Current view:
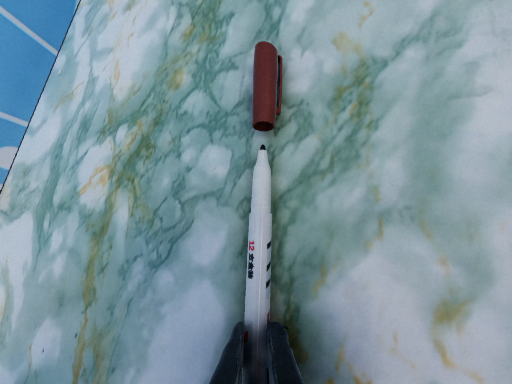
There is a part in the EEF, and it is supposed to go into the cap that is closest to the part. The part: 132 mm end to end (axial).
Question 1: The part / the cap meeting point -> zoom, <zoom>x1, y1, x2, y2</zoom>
<zoom>220, 110, 320, 210</zoom>
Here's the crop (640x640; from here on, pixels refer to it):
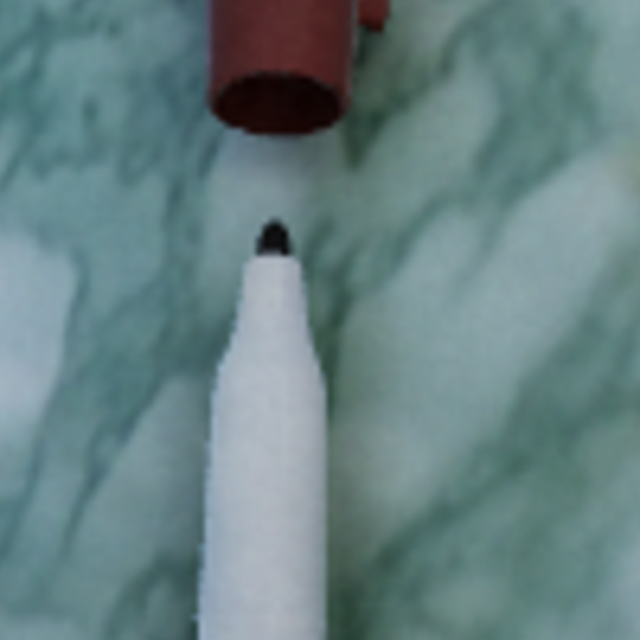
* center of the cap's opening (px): [278, 106]
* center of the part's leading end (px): [275, 220]
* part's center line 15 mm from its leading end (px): [268, 417]
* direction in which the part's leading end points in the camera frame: [0.04, -0.98, 0.18]
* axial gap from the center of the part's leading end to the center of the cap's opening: 8.0 mm
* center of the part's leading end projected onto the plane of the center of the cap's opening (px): [279, 119]
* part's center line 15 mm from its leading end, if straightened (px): [268, 417]
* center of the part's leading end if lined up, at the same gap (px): [274, 209]
